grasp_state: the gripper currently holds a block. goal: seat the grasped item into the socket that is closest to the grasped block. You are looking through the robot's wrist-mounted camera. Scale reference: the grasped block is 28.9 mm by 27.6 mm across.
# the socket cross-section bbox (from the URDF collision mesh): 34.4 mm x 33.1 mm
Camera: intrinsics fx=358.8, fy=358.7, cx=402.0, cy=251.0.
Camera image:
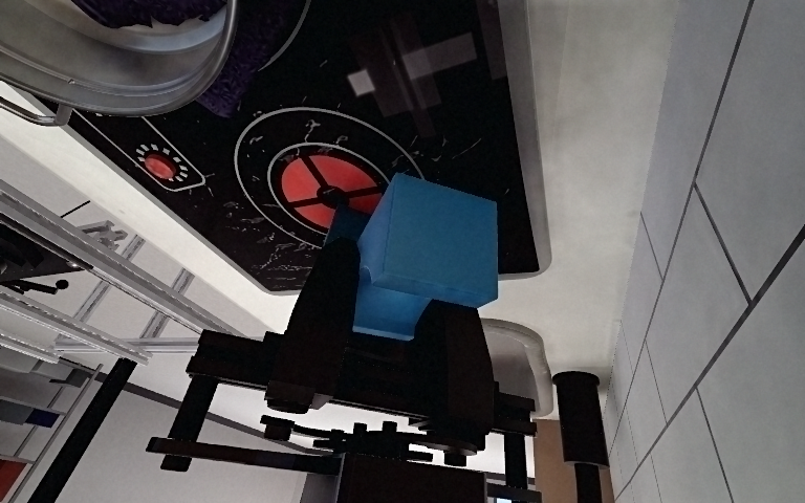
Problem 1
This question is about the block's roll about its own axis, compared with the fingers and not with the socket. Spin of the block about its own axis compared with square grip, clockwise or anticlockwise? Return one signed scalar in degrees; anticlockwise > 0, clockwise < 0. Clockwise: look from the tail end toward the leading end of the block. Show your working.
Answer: Across its leading end, its midline runs from (340, 292) to (411, 307)
Square in the fingers, that would run from (341, 290) to (411, 308)
So it's rolled about 3° anticlockwise
Answer: 3

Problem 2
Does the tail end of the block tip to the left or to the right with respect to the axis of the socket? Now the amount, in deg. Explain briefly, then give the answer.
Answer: Leading end at (377, 300)
50 mm back along its center line: (427, 251)
If it were straight, that would be at (431, 228)
The difference has a component of 4.4 px to the left
At about 3.39 px/mm, that's 4.4 / 3.39 = 1.3 mm
Its tail end leans asin(1.3 / 50) = 1° that way, so its leading end points to the right
Answer: Left, 1°

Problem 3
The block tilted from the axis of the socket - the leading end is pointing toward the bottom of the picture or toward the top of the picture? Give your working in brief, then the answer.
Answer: Leading end at (377, 300)
50 mm back along its center line: (427, 251)
If it were straight, that would be at (431, 228)
The difference has a component of 22.6 px toward the bottom of the picture
At about 2.99 px/mm, that's 22.6 / 2.99 = 7.6 mm
Its tail end leans asin(7.6 / 50) = 9° that way, so its leading end points toward the top of the picture
Answer: Up

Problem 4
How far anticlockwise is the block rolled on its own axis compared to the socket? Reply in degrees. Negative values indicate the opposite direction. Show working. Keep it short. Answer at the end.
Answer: Across its leading end, its midline runs from (340, 292) to (411, 307)
Matched to the socket, that would run from (341, 289) to (411, 310)
So it's rolled about 5° anticlockwise
Answer: 5

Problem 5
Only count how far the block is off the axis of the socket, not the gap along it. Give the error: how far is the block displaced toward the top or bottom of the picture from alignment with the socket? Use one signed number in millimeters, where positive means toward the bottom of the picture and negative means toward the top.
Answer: -1.7 mm

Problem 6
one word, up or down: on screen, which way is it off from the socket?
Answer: up

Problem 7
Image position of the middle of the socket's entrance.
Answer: (368, 310)

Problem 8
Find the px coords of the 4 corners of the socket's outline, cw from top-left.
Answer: (337, 264), (412, 287), (402, 361), (315, 338)

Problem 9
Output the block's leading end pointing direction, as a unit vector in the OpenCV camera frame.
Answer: [-0.33, 0.38, 0.86]

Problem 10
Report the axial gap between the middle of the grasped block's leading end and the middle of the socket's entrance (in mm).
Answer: 7.4 mm

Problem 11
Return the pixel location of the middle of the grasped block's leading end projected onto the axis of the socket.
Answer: (374, 303)

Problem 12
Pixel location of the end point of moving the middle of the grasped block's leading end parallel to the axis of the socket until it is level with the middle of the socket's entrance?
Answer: (371, 307)
